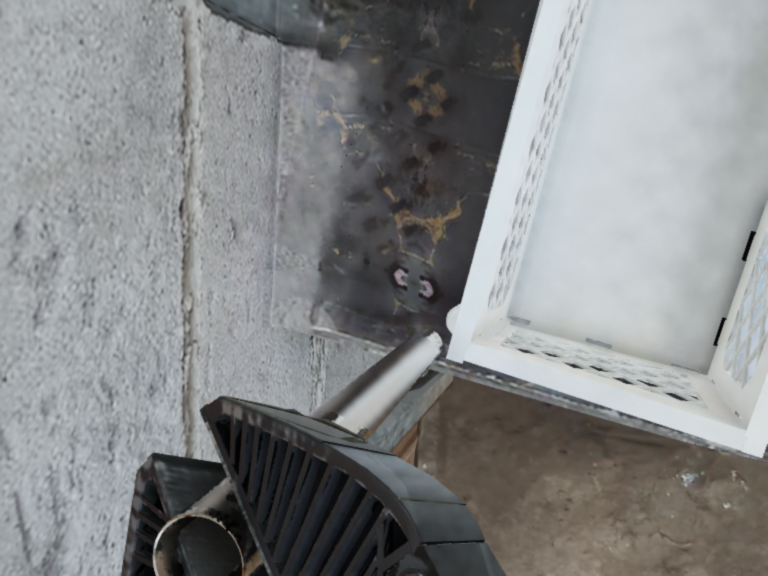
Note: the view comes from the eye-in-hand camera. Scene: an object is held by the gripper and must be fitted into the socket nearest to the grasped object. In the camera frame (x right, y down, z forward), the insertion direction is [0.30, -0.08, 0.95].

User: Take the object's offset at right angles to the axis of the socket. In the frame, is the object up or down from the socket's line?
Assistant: It's up from the line in the frame.
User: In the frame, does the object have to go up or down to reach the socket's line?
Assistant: It has to go down in the frame.
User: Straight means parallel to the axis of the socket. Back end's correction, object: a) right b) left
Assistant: b
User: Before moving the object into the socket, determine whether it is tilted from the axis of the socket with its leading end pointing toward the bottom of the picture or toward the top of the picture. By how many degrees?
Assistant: 1° down
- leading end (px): (426, 344)
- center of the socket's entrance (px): (461, 321)
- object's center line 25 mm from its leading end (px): (417, 353)
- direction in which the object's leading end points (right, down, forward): [0.21, -0.06, 0.98]
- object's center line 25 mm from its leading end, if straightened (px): (413, 353)
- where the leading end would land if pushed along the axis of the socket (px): (465, 318)
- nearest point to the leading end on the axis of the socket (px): (421, 348)
